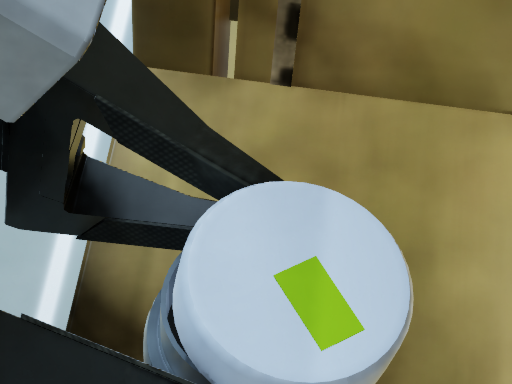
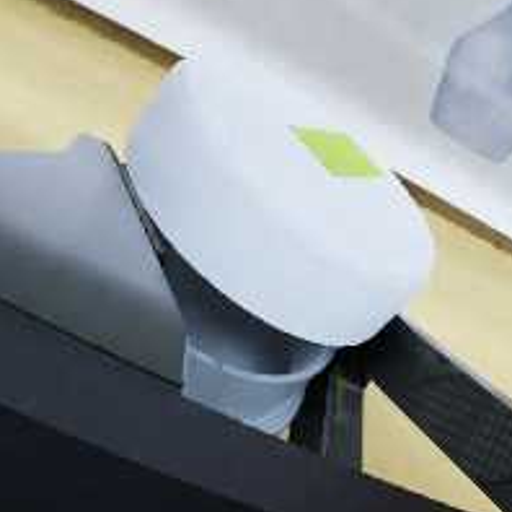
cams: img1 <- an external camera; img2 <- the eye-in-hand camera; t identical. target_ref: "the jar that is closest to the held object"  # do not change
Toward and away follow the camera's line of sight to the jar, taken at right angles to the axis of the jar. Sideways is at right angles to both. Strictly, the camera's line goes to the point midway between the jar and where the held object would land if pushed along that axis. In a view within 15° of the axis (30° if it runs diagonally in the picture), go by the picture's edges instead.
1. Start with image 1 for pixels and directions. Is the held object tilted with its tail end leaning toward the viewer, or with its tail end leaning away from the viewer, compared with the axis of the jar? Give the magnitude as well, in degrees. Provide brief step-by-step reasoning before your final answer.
Bottom at [286, 309]
10 mm back along its center line: [295, 287]
If it were straight, that would be at [289, 283]
The difference has a component of 2.4 px toward the viewer
At about 4.3 px/mm, that's 2.4 / 4.3 = 0.6 mm
Its tail end leans asin(0.6 / 10) = 3° that way, so its bottom points away from the viewer
Final answer: 3° toward
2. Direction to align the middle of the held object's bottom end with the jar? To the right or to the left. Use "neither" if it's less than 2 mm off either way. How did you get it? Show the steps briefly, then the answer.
Bottom at [286, 309], jar at [259, 303]
Gap along the axis ≈ 3.5 mm
Pushed straight on, it lands at [284, 318]
Its miss has a component of 26.7 px to the right
Scale that way ≈ 4.86 px/mm
Offset = 26.7 / 4.86 = 5.5 mm
Final answer: left
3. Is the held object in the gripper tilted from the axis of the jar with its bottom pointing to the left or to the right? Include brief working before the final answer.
Bottom at [286, 309]
10 mm back along its center line: [295, 287]
If it were straight, that would be at [289, 283]
The difference has a component of 6.4 px to the right
At about 5.09 px/mm, that's 6.4 / 5.09 = 1.3 mm
Its tail end leans asin(1.3 / 10) = 7° that way, so its bottom points to the left
Final answer: left
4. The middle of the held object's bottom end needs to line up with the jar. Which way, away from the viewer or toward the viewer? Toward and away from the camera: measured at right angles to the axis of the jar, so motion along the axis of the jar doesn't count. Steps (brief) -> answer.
Image 1: bottom at [286, 309], jar at [259, 303]
Image 2: bottom at [258, 223], jar at [229, 257]
Let g be the gap along the axis, d the offset away from image 1's camera, and s the offset to the right in image 1
s ≈ 5.5 mm
In image 1 it looks -0.7 mm out along the axis: 0.52 g + 0.85 d - 0.02 s = -0.7
In image 2 it looks 6.5 mm out along the axis: 0.81 g - 0.28 d + 0.52 s = 6.5
Solving: g = 3.5 mm, d = -2.8 mm
Final answer: away
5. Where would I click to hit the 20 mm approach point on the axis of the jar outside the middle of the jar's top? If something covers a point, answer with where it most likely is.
[265, 249]
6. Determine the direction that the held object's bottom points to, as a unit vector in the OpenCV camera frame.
[-0.17, 0.52, 0.83]
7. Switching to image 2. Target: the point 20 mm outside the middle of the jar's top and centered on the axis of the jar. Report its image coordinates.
[312, 162]
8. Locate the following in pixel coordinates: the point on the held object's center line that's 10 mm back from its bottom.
[299, 175]
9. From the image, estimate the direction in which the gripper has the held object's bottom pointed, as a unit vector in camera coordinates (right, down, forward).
[-0.58, 0.70, 0.42]
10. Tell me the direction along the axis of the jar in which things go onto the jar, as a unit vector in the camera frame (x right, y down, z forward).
[-0.55, 0.64, 0.54]
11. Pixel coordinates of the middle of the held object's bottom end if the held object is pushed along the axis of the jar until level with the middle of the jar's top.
[245, 238]
